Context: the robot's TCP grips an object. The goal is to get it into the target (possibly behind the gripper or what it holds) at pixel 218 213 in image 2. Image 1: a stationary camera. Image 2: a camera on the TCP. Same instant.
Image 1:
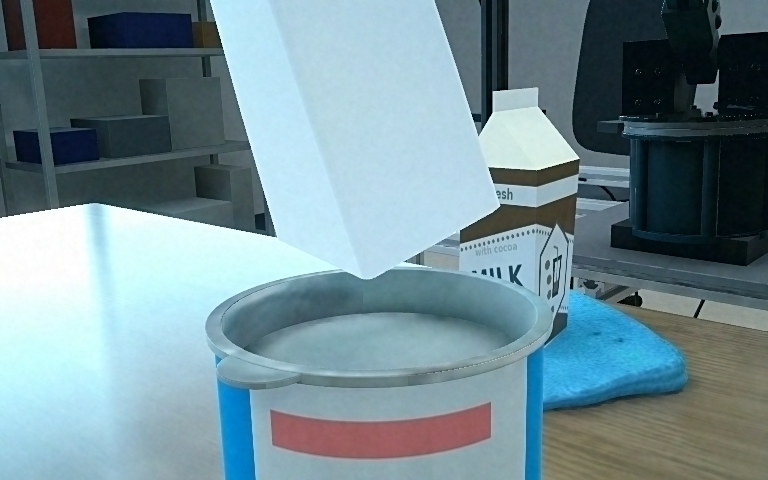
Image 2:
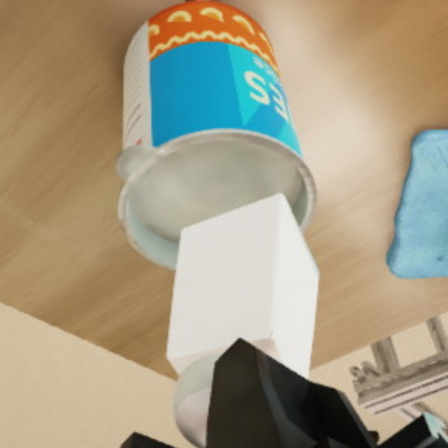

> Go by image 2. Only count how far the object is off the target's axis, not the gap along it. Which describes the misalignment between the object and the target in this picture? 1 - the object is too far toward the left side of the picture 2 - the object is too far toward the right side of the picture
2
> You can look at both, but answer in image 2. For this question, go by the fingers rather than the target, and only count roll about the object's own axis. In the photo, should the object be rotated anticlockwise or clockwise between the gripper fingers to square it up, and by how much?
It should be rotated 31° anticlockwise between the fingers.
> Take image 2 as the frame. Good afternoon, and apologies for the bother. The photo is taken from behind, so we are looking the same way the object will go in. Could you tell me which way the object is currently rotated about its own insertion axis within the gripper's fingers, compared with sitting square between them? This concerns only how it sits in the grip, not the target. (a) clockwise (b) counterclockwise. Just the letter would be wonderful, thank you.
a
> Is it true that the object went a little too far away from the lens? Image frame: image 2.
Yes
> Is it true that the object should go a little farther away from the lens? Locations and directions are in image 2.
No
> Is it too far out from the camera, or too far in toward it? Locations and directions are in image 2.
Too far out from the camera, 3.6 mm.
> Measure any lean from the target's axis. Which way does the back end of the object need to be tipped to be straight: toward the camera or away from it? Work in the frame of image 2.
The back end needs to be tipped away from the camera.
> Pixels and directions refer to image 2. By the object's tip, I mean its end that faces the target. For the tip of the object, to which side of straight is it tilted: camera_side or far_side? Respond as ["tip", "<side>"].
["tip", "far_side"]
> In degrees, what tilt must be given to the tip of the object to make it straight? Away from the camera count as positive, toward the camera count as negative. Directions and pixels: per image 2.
-17°
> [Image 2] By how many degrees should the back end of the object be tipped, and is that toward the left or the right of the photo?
9°, toward the right.
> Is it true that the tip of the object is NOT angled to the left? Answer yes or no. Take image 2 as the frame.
yes
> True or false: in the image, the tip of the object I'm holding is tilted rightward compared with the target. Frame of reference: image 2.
True
